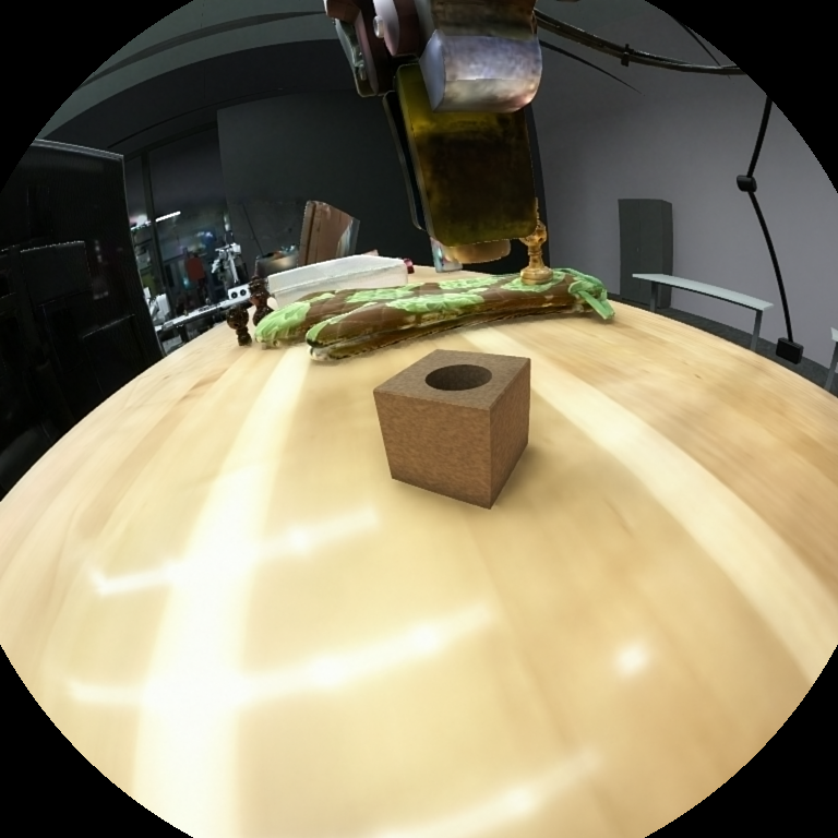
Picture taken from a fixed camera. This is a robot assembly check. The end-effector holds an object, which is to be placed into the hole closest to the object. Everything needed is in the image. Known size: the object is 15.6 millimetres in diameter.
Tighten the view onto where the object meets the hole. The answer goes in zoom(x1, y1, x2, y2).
zoom(350, 210, 560, 420)
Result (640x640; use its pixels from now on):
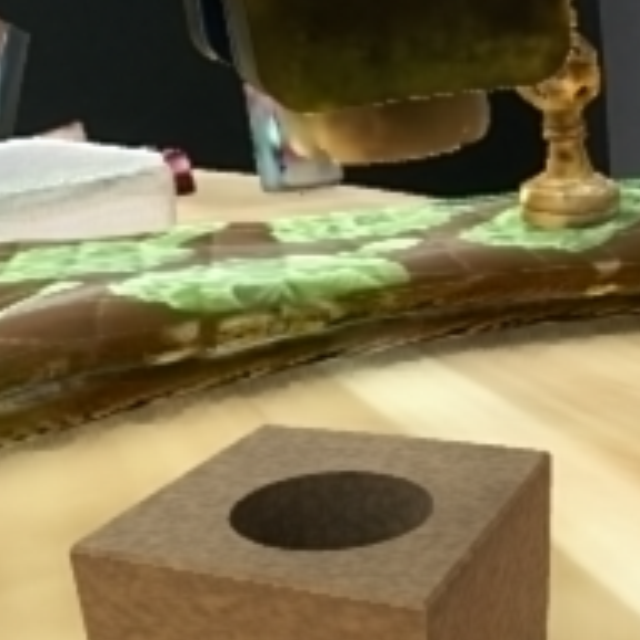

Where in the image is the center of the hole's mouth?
(331, 507)

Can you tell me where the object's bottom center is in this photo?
(390, 144)

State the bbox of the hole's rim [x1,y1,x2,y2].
[228, 471, 434, 551]

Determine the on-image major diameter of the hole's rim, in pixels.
206 px

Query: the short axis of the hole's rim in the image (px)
78 px

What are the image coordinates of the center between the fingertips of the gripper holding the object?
(365, 61)

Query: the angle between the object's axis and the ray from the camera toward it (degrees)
75 degrees

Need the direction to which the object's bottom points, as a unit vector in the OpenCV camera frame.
[0.20, 0.73, 0.66]

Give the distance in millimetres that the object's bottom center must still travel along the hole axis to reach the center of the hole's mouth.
28.5 mm

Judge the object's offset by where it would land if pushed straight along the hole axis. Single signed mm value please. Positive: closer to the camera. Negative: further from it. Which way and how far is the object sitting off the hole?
-4.4

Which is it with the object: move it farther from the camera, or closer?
Move it closer to the camera, 4.4 mm.

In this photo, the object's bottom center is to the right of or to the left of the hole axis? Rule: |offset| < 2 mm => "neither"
Right

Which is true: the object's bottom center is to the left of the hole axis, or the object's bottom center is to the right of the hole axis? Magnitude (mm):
Right, 7.1 mm

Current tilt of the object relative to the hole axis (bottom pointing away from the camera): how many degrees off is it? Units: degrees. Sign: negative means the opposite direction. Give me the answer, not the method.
13

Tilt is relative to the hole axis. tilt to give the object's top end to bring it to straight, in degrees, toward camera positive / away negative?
-13°

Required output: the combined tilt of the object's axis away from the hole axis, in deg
13 degrees
